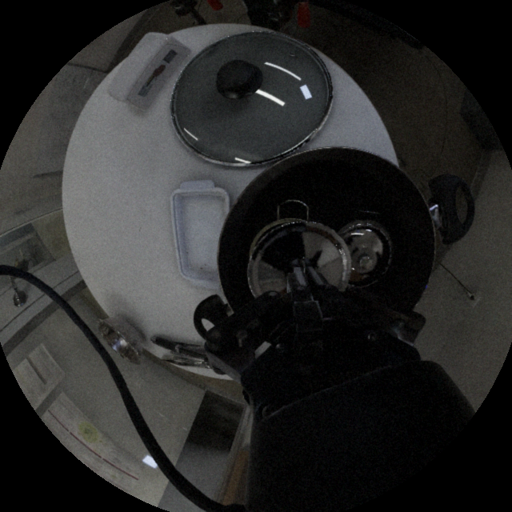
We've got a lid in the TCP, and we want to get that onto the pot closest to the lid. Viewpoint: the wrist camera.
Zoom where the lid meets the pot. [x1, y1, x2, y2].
[190, 180, 360, 350]
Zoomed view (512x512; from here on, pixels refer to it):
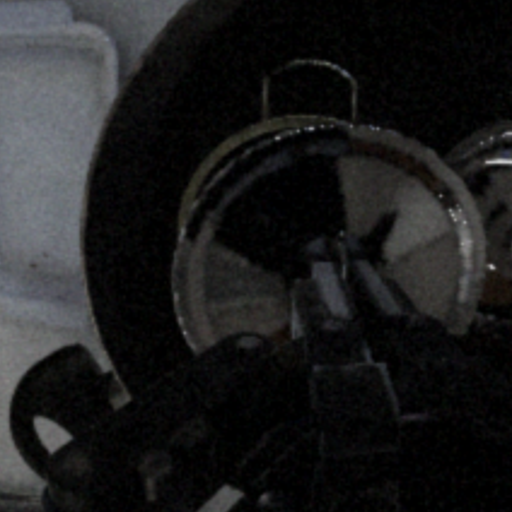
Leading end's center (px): [335, 282]
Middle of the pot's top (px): [303, 242]
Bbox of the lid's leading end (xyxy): [173, 121, 482, 409]
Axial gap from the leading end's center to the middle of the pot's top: 41 mm
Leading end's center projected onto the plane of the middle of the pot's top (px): [332, 229]
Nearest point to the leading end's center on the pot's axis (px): [300, 297]
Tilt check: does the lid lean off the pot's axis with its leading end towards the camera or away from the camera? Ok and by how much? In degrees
3° away
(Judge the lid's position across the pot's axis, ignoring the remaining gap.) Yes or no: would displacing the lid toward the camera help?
No
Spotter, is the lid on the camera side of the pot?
Yes
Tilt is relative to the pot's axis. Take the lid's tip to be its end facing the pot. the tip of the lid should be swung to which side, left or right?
right
